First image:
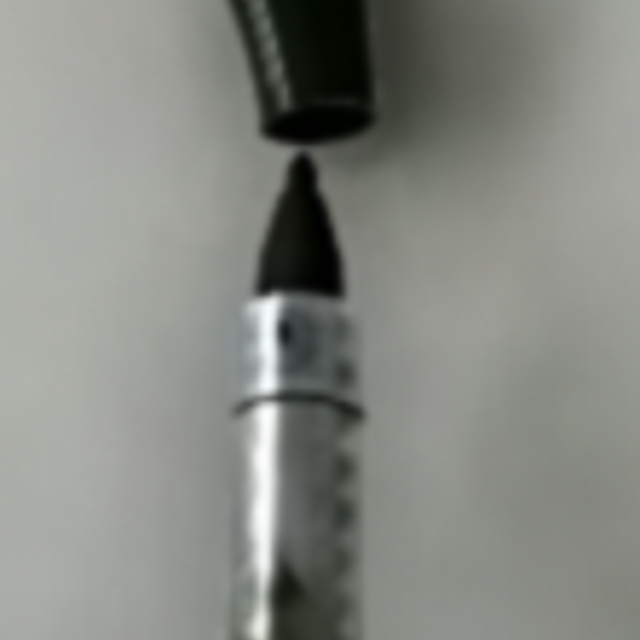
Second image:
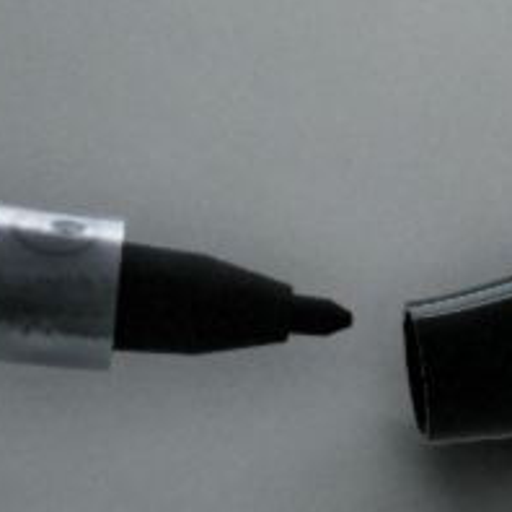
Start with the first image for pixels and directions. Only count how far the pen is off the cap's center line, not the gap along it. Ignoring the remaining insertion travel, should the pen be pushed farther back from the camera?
Yes.
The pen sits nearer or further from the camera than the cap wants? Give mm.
Nearer, 7.1 mm.
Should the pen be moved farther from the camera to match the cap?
Yes
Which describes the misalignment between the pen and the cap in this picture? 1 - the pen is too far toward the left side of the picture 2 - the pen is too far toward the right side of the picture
1
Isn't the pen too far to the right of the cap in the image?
No
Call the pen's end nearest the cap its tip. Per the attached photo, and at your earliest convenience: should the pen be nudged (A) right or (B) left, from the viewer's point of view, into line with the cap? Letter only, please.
A
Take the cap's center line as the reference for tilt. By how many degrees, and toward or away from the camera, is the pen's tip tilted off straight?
13.2 degrees, away from the camera.
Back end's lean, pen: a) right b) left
b
